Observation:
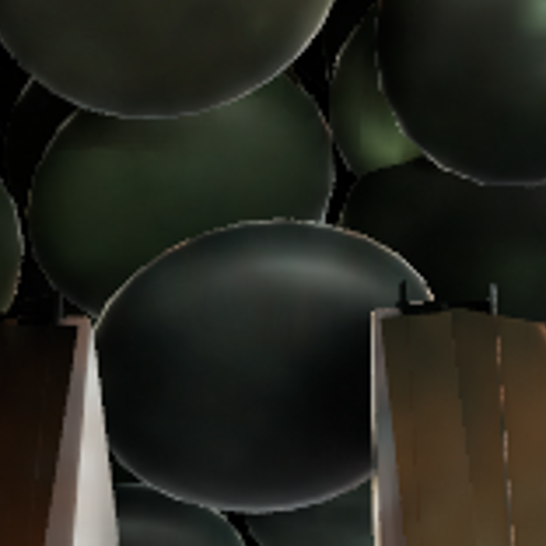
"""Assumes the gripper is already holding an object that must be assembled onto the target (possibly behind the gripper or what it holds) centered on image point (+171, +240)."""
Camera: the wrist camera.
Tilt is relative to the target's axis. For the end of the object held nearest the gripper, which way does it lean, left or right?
left
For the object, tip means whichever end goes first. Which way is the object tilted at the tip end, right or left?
Right
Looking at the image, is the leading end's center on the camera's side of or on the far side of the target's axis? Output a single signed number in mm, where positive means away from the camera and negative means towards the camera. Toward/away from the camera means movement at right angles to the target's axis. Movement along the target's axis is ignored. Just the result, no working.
-3
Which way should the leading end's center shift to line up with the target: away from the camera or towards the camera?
Away
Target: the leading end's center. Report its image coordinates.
(264, 349)
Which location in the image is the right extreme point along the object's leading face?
(438, 303)
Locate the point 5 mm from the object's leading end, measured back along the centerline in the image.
(274, 406)
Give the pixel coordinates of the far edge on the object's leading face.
(303, 472)
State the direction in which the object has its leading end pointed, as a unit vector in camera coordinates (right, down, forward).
[-0.15, -0.62, 0.77]
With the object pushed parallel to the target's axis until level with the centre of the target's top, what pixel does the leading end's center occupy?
(209, 194)
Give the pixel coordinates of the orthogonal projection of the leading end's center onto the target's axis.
(221, 397)
